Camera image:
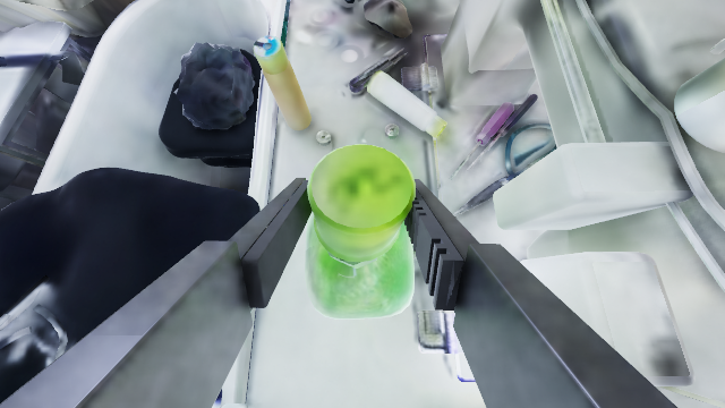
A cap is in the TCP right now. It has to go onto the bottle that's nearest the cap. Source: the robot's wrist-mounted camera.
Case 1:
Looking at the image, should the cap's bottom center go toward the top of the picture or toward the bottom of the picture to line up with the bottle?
down

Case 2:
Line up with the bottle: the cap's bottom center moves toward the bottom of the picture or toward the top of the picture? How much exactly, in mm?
down, 3 mm

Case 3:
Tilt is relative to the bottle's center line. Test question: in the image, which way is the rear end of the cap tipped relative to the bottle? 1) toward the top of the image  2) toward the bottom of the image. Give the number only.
1

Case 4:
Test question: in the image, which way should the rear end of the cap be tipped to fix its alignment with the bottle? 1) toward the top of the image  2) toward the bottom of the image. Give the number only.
2
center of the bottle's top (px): [353, 230]
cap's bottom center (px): [357, 220]
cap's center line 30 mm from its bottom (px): [356, 182]
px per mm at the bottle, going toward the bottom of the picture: 2.2
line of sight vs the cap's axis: 24°

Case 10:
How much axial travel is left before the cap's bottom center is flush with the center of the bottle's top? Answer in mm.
Hard to tell when looking along the axis: about 3 to 16 mm. A side view would settle it.
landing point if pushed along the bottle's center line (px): [358, 224]
